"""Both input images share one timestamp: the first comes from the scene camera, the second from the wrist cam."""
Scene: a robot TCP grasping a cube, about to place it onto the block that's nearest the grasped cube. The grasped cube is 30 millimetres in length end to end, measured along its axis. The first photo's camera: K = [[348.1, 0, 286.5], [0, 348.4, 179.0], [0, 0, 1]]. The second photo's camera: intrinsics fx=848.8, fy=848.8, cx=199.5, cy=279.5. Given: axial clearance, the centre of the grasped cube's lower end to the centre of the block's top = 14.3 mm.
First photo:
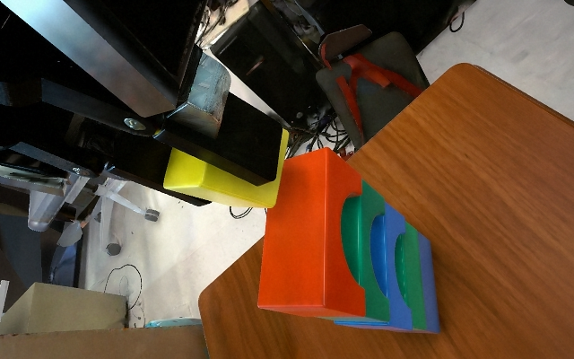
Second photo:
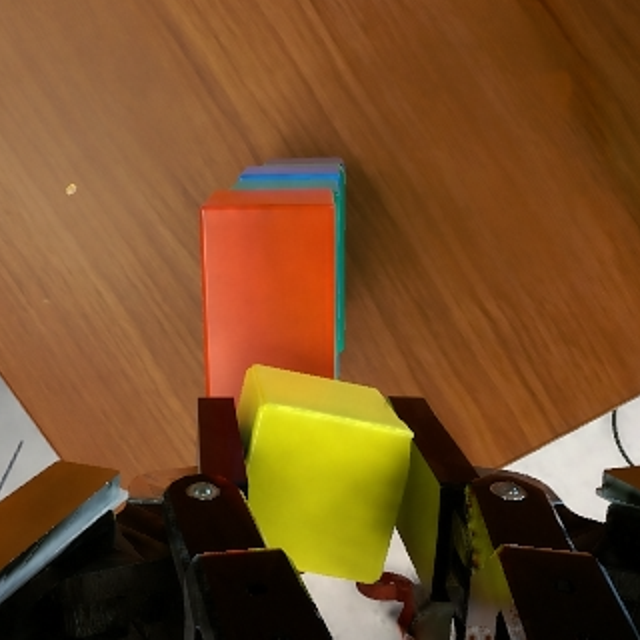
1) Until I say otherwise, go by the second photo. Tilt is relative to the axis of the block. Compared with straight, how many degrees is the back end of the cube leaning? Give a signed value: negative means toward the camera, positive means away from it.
-5.7°
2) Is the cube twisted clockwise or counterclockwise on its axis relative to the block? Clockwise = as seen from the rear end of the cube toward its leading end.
Clockwise
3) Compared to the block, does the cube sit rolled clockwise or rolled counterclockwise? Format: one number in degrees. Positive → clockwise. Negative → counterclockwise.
14.7
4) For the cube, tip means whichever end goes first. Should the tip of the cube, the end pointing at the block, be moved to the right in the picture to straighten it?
Yes
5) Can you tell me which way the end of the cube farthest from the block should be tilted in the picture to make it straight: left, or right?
Left
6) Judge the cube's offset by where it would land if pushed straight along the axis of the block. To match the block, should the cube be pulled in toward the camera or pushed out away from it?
Pulled in
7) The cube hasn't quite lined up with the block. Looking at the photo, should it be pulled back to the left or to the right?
It should be pulled back to the left.
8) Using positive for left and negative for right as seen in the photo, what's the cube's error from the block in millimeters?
-8.8 mm
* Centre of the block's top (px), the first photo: [293, 223]
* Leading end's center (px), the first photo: [259, 171]
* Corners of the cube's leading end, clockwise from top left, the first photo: [245, 139], [291, 130], [275, 209], [230, 207]
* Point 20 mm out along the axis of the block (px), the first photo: [258, 206]
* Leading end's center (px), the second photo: [299, 441]
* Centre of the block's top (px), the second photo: [268, 339]
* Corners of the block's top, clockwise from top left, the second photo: [197, 205], [335, 203], [336, 467], [207, 464]
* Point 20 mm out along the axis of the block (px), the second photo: [263, 368]
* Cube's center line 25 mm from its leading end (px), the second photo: [318, 486]
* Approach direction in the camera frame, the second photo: [0.13, -0.22, 0.97]
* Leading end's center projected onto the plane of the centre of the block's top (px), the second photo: [300, 415]
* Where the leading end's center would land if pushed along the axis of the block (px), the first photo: [282, 184]
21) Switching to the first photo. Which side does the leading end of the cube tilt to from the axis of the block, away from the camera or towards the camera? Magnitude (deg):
Towards, 5.4°
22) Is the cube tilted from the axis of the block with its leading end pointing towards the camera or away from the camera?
Towards
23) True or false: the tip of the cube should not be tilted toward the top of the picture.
True
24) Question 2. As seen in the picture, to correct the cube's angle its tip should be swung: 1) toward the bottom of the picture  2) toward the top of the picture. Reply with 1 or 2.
1
